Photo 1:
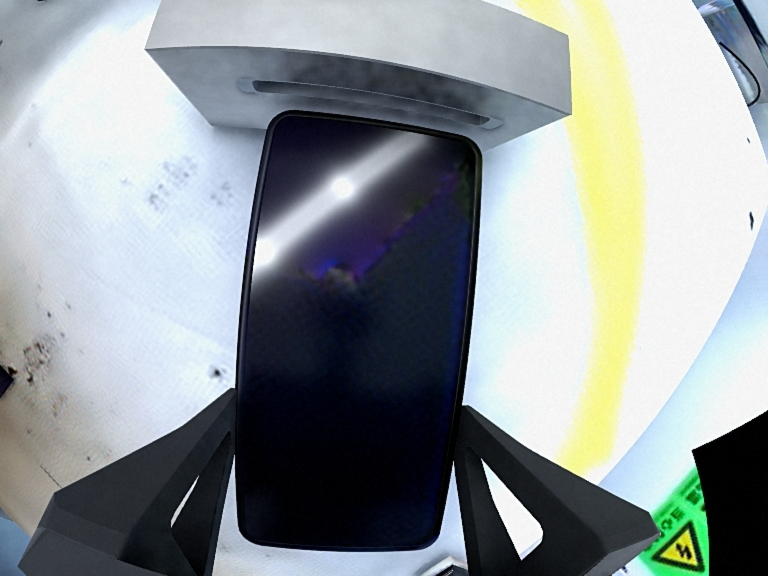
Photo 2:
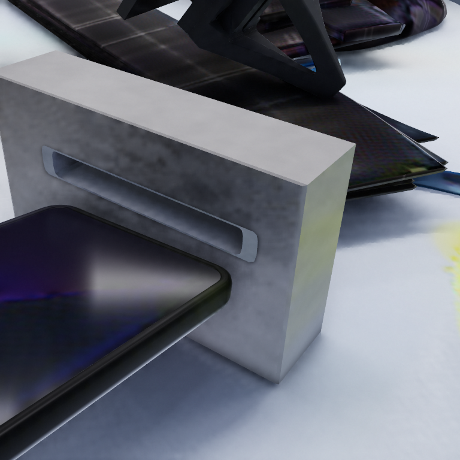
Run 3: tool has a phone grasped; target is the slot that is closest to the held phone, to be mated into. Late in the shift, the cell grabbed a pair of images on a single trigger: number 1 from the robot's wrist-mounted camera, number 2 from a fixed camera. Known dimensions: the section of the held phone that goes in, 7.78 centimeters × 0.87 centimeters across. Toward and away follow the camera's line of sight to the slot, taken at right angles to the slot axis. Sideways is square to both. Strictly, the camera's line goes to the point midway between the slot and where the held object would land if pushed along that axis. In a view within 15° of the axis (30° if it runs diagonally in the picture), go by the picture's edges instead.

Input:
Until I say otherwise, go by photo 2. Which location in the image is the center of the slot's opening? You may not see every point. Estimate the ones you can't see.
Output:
[139, 199]
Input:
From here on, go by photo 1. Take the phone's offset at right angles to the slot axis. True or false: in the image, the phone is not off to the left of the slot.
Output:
True
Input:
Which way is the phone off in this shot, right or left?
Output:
It's off to the right.
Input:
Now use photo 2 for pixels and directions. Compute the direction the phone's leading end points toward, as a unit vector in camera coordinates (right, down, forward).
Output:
[0.56, -0.31, 0.77]
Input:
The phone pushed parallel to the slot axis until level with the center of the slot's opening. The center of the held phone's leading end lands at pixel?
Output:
[151, 239]
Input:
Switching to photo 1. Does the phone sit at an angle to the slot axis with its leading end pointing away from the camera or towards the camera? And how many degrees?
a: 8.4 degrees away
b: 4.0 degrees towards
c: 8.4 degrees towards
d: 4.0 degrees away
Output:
a
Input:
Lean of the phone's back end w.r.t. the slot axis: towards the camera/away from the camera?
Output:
towards
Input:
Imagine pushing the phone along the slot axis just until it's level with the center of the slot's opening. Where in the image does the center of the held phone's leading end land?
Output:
[380, 114]
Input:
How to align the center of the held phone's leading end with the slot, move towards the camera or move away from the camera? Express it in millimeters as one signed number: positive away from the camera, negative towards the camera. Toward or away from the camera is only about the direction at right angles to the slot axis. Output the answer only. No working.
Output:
-14
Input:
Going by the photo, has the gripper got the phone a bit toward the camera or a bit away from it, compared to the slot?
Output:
A bit away from the camera, 14 mm.
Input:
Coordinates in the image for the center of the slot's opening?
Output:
[374, 99]
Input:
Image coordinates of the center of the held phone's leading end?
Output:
[379, 123]
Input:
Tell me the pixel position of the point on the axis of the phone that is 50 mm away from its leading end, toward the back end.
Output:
[363, 260]
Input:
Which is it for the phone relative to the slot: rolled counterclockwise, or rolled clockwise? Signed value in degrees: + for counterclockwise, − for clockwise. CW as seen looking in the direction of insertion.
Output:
3.3
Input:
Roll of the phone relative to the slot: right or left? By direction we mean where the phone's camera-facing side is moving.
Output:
left
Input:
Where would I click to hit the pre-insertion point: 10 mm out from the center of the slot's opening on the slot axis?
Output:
[371, 127]
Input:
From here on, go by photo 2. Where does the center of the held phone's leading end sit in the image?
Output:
[144, 244]
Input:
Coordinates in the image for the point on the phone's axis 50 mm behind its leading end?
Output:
[18, 306]
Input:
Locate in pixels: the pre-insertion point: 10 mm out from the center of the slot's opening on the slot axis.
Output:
[118, 212]
